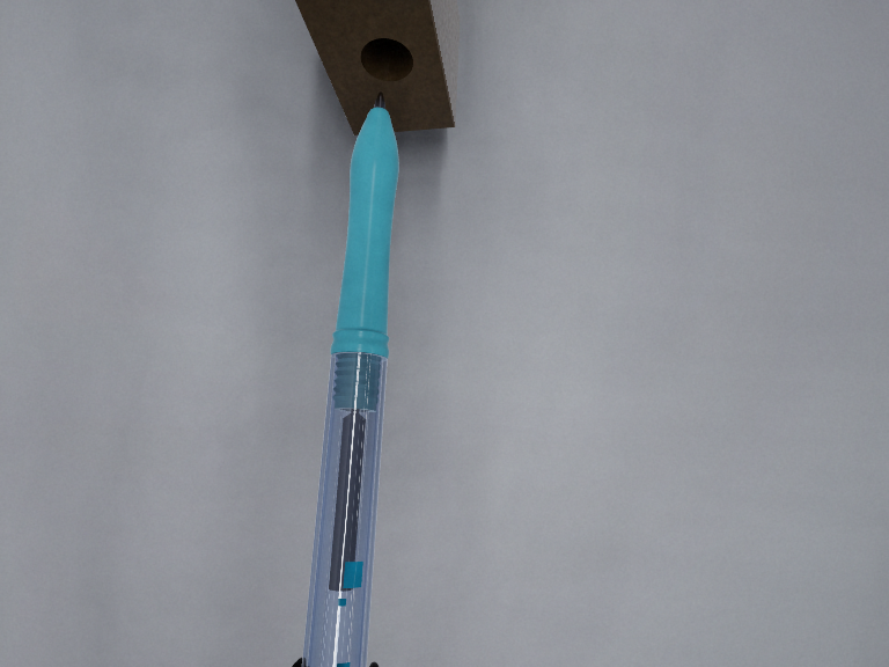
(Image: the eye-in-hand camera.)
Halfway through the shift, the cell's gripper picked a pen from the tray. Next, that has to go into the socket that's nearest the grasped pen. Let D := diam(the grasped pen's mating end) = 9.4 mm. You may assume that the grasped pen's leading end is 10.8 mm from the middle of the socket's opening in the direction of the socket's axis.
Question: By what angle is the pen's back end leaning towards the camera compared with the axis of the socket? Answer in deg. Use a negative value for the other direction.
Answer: -9
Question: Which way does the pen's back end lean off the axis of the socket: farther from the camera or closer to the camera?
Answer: farther
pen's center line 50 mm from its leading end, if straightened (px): (356,317)
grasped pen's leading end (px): (380,91)
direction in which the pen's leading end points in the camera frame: [0.05, -0.97, 0.23]
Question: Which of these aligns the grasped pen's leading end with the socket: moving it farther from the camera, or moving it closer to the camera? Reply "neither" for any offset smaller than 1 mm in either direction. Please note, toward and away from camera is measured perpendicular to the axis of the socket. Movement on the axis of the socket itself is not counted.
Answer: farther
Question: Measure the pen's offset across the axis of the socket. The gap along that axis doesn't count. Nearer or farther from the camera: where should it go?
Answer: farther
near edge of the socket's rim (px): (389,38)
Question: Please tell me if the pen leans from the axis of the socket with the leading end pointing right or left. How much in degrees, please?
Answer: left, 1°
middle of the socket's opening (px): (387,60)
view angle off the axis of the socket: 43°
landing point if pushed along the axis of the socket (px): (385,52)
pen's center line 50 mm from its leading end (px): (361,330)
